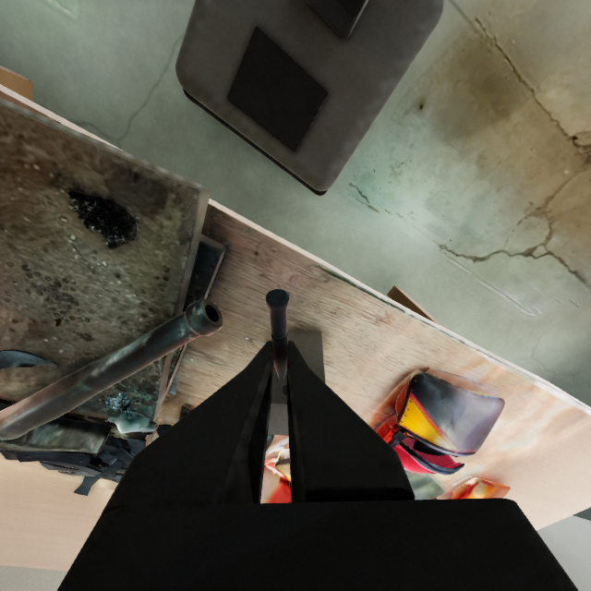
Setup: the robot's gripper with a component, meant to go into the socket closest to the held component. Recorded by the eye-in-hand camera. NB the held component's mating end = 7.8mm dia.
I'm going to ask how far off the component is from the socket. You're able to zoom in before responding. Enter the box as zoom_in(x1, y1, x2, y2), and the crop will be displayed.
zoom_in(230, 310, 330, 410)
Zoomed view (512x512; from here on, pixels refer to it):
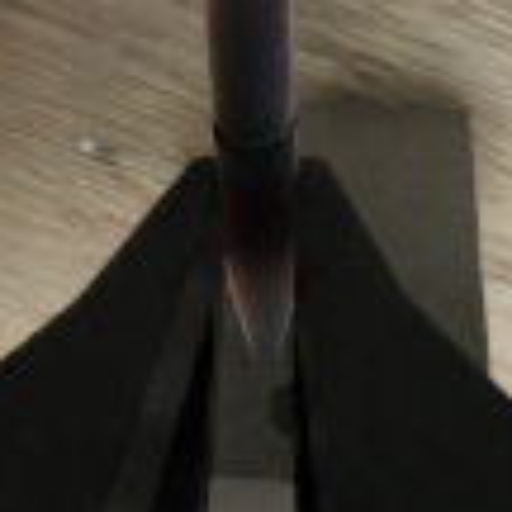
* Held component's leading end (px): (266, 355)
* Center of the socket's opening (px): (300, 407)
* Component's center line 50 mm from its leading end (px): (255, 134)
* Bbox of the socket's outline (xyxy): [265, 379, 334, 437]
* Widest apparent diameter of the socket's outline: 70 px
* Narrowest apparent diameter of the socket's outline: 58 px
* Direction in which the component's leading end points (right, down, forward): [-0.02, 0.69, 0.72]
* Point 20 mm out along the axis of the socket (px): (302, 291)
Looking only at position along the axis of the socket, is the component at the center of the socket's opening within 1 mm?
No
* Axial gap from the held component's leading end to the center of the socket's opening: 9.6 mm
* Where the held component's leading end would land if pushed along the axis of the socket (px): (266, 409)
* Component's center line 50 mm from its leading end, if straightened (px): (266, 12)
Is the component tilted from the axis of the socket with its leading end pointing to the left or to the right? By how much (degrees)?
Right, 1 degree
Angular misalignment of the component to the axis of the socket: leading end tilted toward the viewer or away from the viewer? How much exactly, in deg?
Away, 20 degrees
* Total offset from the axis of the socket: 4.3 mm
